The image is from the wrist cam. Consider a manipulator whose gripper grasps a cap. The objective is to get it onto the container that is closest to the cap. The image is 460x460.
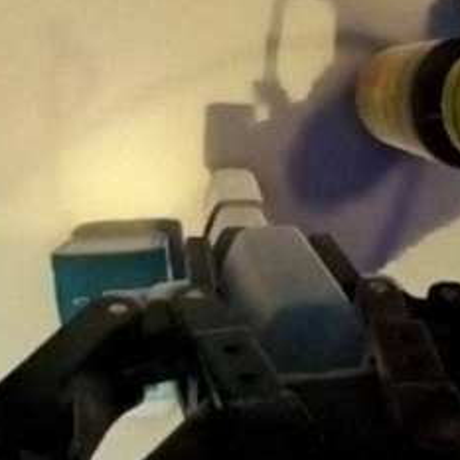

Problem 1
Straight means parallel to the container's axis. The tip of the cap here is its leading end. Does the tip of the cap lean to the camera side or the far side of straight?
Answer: It leans to the camera side, by 7°.
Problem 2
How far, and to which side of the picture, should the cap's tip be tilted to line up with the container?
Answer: 6° to the right
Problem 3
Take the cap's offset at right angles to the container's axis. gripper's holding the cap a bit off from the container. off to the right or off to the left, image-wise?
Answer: to the right
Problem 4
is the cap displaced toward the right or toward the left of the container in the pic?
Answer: toward the right
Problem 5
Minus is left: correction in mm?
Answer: -6 mm
